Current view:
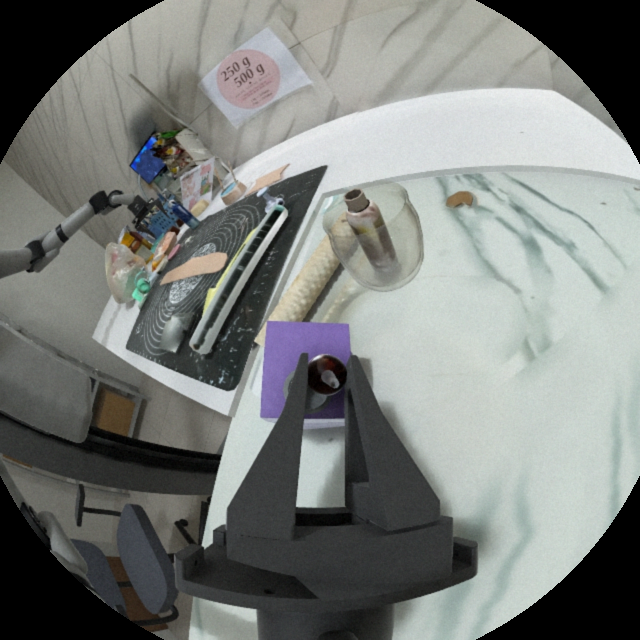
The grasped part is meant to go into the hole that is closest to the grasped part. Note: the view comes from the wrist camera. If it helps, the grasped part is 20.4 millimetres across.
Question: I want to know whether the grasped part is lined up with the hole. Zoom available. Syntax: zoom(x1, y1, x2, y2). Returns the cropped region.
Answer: zoom(240, 280, 380, 420)
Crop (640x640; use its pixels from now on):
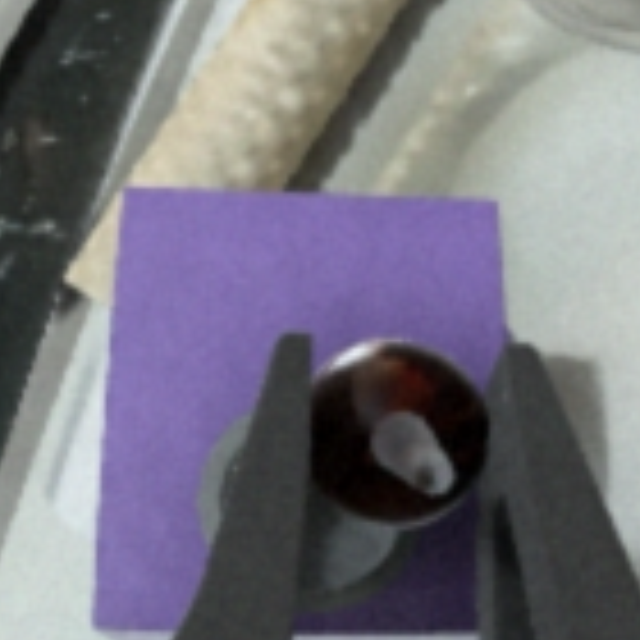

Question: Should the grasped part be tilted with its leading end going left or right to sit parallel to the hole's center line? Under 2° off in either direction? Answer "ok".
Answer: ok

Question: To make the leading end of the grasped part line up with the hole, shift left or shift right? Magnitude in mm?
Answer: left, 8.2 mm

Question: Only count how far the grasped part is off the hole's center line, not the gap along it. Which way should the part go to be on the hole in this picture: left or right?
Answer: left

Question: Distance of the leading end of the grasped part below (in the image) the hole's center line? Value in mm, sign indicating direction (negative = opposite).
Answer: -8.6

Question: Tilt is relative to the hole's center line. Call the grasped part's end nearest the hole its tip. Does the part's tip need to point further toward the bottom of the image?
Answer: Yes

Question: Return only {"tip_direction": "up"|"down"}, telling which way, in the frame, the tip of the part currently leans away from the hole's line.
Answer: {"tip_direction": "up"}

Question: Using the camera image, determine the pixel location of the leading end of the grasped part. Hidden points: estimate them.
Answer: (384, 423)

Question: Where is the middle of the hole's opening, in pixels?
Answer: (311, 501)

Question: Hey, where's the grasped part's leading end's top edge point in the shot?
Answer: (386, 338)

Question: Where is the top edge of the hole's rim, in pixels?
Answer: (313, 413)

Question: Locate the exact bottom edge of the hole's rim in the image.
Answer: (310, 592)

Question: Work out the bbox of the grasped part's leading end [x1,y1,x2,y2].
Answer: [299, 339, 468, 505]

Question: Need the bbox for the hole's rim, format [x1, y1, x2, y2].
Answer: [219, 414, 403, 591]

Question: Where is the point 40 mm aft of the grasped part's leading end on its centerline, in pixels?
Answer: (429, 470)

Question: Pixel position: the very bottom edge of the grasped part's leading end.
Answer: (381, 506)

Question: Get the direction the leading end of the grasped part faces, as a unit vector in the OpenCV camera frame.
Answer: [-0.08, 0.11, 0.99]

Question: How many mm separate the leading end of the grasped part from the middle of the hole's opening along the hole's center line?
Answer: Unclear when looking along the axis: probably 0 to 13 mm. A look from the side would help.

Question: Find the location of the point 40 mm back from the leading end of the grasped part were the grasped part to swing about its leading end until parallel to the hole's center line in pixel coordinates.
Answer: (437, 299)

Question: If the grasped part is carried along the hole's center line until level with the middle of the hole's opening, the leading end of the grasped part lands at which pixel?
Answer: (378, 435)

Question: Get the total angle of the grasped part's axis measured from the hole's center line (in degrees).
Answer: 21°
